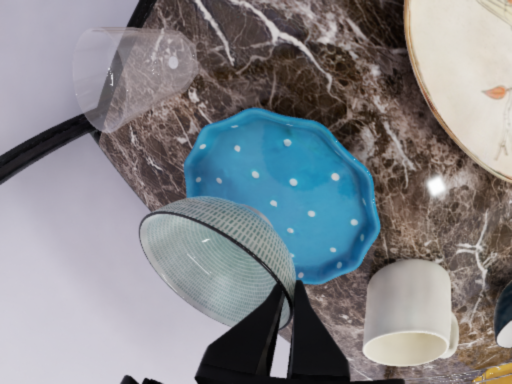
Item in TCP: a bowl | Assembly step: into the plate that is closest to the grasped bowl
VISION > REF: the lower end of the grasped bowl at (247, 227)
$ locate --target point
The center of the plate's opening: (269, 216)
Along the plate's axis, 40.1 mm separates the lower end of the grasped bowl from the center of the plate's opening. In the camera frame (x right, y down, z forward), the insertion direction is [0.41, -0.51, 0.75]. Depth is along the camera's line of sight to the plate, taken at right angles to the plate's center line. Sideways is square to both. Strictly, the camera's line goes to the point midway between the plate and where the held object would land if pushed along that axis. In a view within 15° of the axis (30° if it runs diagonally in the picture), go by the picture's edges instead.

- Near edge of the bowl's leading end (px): (259, 209)
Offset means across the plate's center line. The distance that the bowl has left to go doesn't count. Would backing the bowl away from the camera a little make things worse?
No
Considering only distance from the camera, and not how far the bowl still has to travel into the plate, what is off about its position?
It is too close to the camera
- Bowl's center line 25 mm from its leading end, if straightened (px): (232, 249)
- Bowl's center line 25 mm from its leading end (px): (232, 249)
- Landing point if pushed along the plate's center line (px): (267, 199)
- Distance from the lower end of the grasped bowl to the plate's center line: 19 mm
